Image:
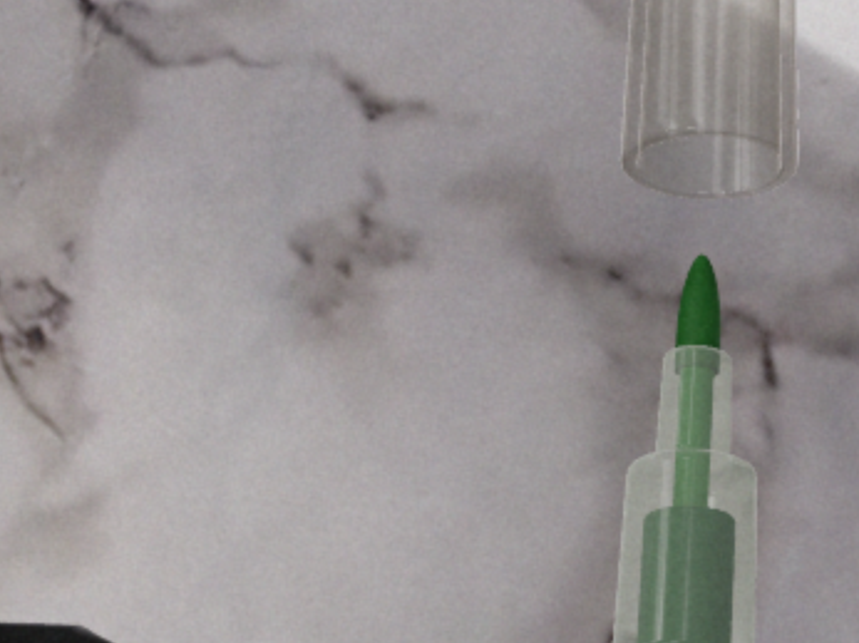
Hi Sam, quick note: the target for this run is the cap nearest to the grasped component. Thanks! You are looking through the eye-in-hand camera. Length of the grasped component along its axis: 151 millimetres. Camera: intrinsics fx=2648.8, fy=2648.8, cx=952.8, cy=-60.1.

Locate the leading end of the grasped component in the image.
(702, 254)
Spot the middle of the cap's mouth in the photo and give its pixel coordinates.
(709, 165)
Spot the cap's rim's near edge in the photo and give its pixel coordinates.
(710, 136)
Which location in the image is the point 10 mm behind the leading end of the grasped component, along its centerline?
(694, 416)
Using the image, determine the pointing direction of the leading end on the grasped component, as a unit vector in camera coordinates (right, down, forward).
[0.00, -0.88, 0.48]
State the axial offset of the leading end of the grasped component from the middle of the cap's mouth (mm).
4.4
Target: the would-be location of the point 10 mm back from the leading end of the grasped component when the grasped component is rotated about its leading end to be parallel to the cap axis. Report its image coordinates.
(698, 417)
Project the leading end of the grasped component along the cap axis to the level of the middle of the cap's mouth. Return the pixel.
(703, 186)
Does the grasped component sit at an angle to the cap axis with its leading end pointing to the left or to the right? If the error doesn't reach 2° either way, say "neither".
neither
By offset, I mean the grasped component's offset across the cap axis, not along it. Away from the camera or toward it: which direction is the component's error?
Away from the camera.
